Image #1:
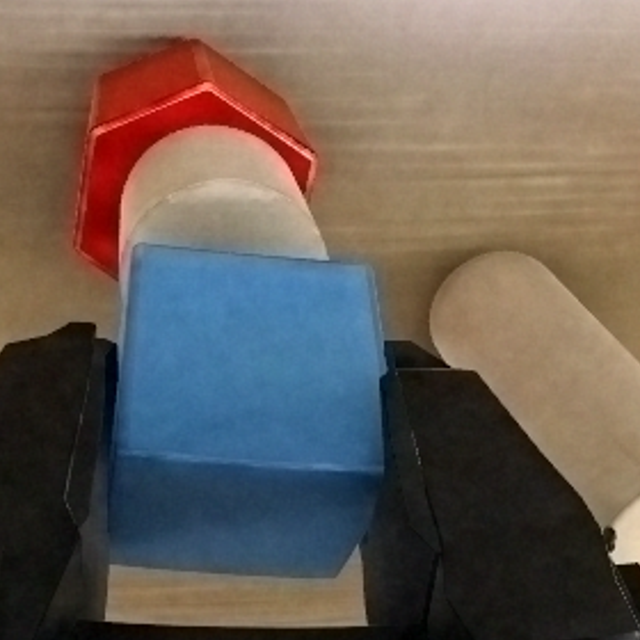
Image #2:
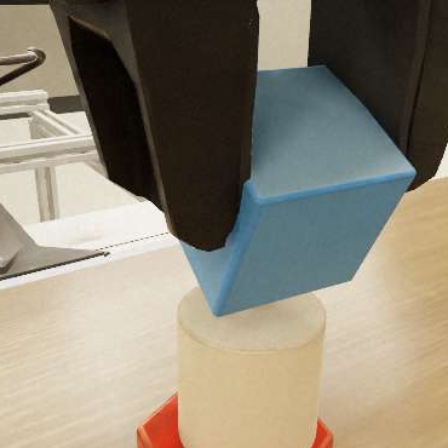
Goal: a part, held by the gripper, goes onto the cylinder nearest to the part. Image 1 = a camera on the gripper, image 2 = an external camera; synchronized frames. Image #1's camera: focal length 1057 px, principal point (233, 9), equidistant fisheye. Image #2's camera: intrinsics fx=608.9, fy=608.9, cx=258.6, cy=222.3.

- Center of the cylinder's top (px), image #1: (224, 280)
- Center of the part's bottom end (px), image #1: (237, 322)
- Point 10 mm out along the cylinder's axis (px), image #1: (230, 310)
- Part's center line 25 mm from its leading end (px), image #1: (236, 498)
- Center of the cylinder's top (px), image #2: (251, 308)
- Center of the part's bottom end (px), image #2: (254, 240)
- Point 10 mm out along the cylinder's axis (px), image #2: (253, 262)
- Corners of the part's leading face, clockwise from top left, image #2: (157, 199), (286, 177), (353, 281), (214, 320)
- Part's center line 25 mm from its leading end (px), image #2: (292, 140)
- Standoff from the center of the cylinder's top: 14.3 mm
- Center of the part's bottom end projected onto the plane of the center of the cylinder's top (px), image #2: (252, 306)
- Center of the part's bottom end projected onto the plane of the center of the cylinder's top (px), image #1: (228, 277)
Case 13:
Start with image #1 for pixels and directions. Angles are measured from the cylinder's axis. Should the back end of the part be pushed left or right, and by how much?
Right, 9°
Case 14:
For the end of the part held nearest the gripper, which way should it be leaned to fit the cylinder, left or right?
right
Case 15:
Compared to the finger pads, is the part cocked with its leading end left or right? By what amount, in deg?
0 degrees
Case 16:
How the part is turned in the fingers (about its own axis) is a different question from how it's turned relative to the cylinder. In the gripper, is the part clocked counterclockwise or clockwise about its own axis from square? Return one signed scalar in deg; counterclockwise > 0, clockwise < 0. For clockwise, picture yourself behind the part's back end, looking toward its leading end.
-7
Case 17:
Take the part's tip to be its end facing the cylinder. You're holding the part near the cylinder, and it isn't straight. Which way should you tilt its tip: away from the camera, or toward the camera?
away
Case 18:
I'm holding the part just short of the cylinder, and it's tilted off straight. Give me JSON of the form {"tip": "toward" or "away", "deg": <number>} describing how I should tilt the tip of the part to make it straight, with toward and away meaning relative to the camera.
{"tip": "away", "deg": 26}
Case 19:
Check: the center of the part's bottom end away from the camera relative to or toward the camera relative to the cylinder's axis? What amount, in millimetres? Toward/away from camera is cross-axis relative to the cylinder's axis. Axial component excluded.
Toward, 0.3 mm
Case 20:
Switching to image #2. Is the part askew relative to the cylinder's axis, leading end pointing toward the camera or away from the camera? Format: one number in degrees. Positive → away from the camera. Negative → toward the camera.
25
